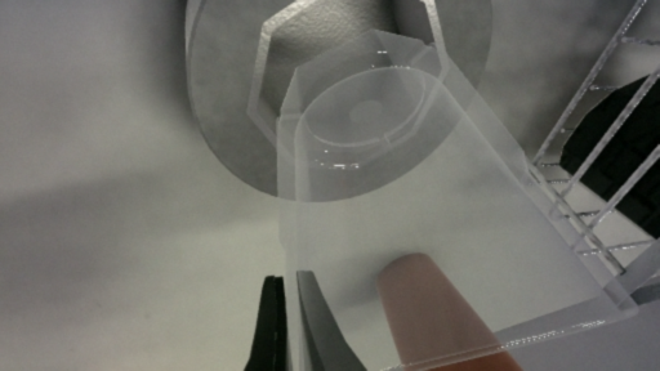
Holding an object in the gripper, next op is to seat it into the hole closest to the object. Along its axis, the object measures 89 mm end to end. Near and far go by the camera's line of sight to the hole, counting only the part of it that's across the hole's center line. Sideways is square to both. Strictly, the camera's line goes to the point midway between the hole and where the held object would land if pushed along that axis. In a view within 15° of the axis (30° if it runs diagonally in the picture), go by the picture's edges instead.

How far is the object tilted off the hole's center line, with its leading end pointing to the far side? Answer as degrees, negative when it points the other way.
-12

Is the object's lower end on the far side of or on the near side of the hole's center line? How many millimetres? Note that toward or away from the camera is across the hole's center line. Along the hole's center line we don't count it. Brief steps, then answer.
Leading end at (363, 104), hole at (353, 89)
Gap along the axis ≈ 11.0 mm
Pushed straight in, it lands at (353, 91)
Its miss has a component of 1.6 px to the far side
Scale that way ≈ 2.09 px/mm
Offset = 1.6 / 2.09 = 0.8 mm
=> 0.8 mm to the far side
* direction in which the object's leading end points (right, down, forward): [-0.21, -0.86, 0.47]
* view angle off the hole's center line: 34 deg
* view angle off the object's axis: 51 deg
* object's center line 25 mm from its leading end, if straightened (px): (391, 140)
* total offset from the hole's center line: 1.0 mm
